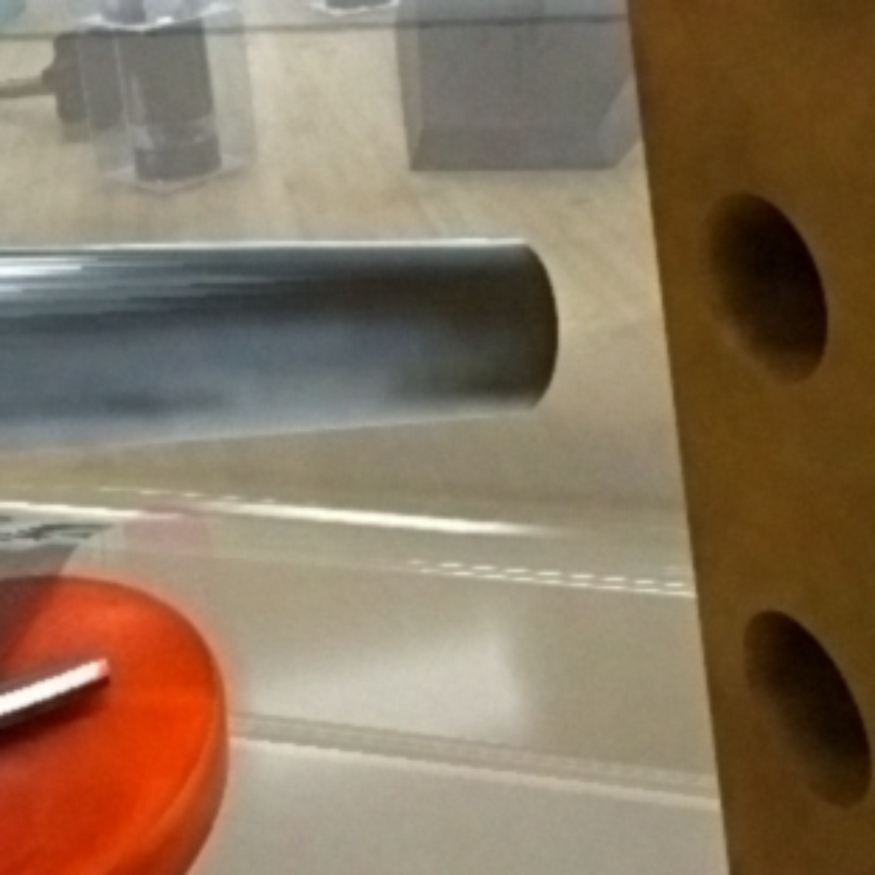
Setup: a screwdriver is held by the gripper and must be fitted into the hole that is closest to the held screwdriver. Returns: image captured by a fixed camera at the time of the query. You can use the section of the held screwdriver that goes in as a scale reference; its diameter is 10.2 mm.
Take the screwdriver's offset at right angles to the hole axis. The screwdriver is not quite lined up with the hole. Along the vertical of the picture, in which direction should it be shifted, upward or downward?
Downward
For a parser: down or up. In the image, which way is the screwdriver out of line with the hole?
up
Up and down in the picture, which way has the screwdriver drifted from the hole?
Up
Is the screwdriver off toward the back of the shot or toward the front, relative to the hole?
Toward the front
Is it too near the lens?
Yes
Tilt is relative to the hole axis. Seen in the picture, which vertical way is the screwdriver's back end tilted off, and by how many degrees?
Up, 11°
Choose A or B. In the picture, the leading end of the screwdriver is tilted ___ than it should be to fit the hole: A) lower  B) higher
A
